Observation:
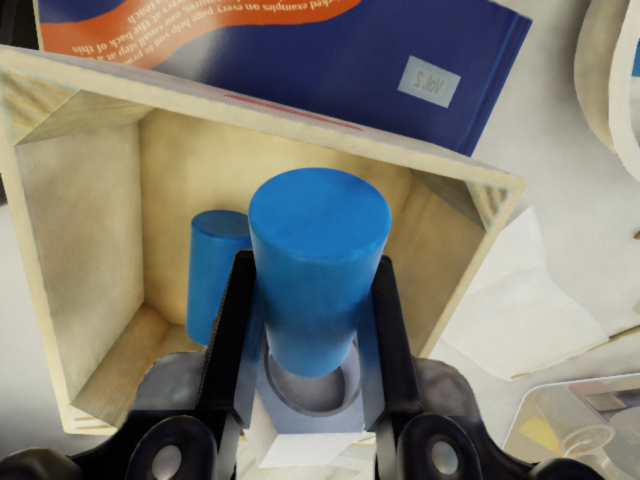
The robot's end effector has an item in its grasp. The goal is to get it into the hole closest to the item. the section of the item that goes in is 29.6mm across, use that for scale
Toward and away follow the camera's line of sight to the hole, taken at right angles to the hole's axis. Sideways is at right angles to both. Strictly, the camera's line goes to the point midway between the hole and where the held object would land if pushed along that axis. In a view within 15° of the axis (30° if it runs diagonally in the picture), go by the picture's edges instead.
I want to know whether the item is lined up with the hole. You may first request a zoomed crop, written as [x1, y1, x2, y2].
[120, 100, 480, 460]
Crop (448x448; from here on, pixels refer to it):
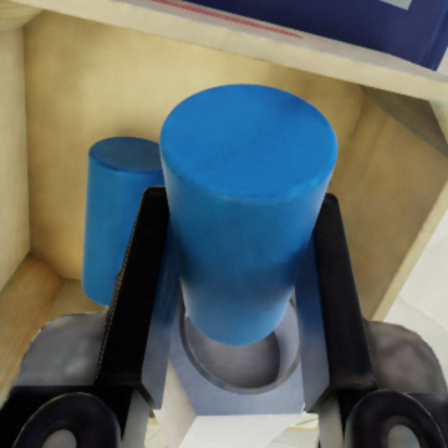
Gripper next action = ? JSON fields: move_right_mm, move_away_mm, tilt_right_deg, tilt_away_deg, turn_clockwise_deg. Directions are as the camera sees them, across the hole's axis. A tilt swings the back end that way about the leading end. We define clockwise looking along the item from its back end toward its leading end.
{"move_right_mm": 5.8, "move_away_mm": -2.6, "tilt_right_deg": 9, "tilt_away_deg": 9, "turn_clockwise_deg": 0}
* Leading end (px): [236, 292]
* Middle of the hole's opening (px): [243, 322]
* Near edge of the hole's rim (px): [216, 379]
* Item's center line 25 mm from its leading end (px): [240, 245]
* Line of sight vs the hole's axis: 29°
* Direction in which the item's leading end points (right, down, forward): [-0.06, 0.69, 0.72]
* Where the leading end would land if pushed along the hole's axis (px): [230, 305]
